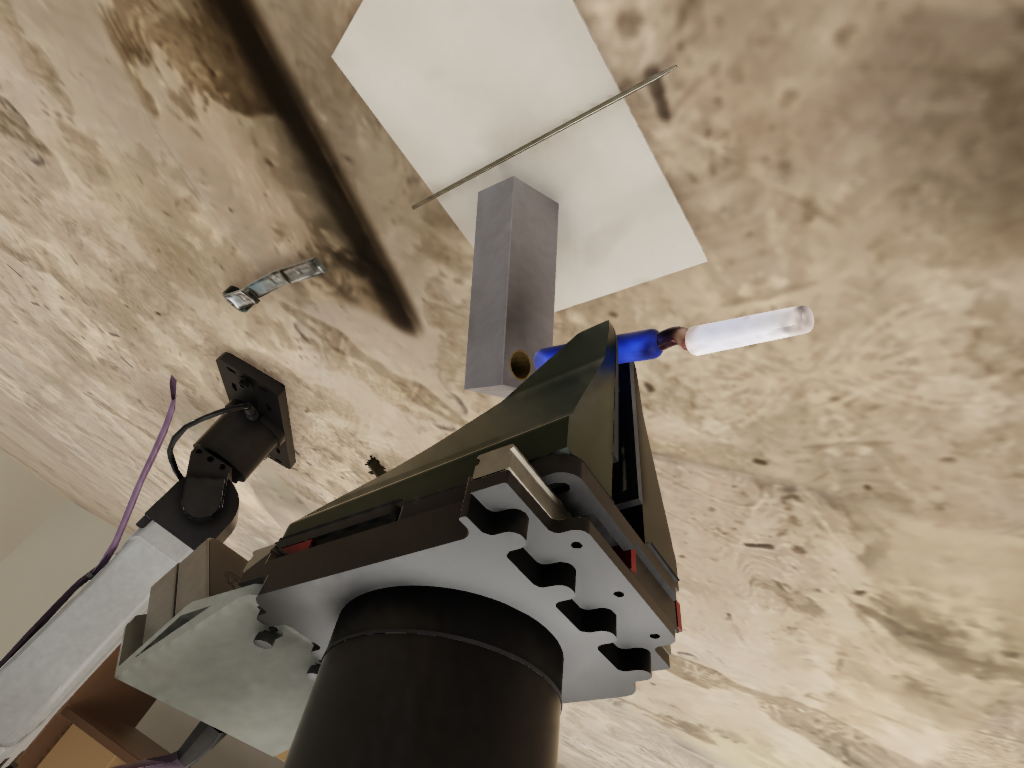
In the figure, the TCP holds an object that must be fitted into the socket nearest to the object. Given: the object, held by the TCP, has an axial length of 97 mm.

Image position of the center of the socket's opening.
[520, 365]

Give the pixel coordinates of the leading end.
[538, 362]

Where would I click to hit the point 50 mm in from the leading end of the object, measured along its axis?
[655, 341]

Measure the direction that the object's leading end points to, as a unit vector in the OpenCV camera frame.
[-0.72, 0.11, 0.69]

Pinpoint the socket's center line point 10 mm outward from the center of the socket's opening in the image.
[539, 362]

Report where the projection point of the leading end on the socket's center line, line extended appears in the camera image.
[543, 361]

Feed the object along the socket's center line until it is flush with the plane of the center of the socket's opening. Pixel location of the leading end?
[516, 365]

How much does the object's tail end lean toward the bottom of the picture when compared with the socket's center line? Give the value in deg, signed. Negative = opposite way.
-1

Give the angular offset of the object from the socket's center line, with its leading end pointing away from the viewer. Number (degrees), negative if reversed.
0

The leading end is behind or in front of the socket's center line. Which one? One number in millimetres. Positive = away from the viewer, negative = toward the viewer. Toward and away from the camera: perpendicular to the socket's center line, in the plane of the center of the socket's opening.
-2.8

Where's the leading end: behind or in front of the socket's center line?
In front

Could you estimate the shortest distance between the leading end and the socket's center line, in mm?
2.8 mm
